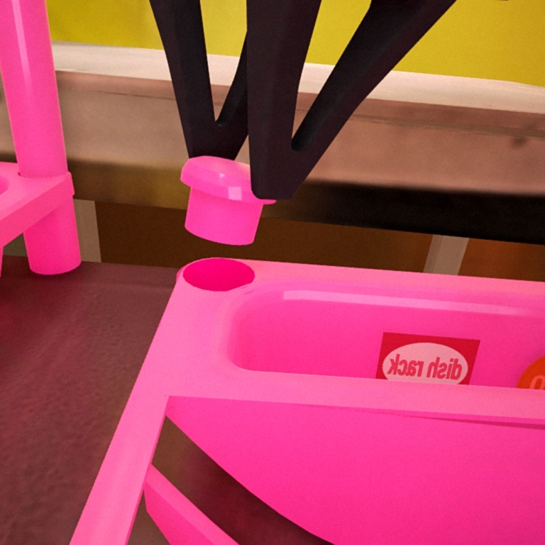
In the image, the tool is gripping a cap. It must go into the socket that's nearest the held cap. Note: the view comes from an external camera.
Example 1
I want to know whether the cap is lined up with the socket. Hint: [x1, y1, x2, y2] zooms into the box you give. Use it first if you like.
[110, 100, 310, 300]
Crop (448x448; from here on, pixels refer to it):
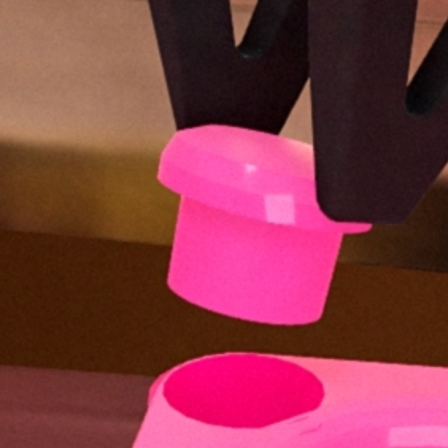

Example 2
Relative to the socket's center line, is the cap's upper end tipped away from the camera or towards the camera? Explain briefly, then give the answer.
If it were straight, the cap would be seen about 67° from end-on
It's seen about 74° from end-on
Its upper end leans 74 - 67 = 7° away from the camera, so its bottom points towards the camera
Final answer: Away

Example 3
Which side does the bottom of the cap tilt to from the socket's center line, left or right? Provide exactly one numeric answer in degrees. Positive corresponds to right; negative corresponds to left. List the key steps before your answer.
Bottom at (245, 296)
20 mm back along its center line: (275, 156)
If it were straight, that would be at (249, 156)
The difference has a component of 26.6 px right
At about 7.53 px/mm, that's 26.6 / 7.53 = 3.5 mm
Its upper end leans asin(3.5 / 20) = 10° that way, so its bottom points left
Final answer: -10
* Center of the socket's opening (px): (244, 389)
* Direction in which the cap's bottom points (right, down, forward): [-0.24, 0.91, 0.33]
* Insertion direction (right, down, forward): [-0.08, 0.88, 0.46]
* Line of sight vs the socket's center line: 62°

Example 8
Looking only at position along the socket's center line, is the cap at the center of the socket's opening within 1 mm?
No
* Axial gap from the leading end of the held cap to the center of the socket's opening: 15.0 mm
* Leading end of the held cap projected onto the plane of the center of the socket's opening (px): (243, 389)
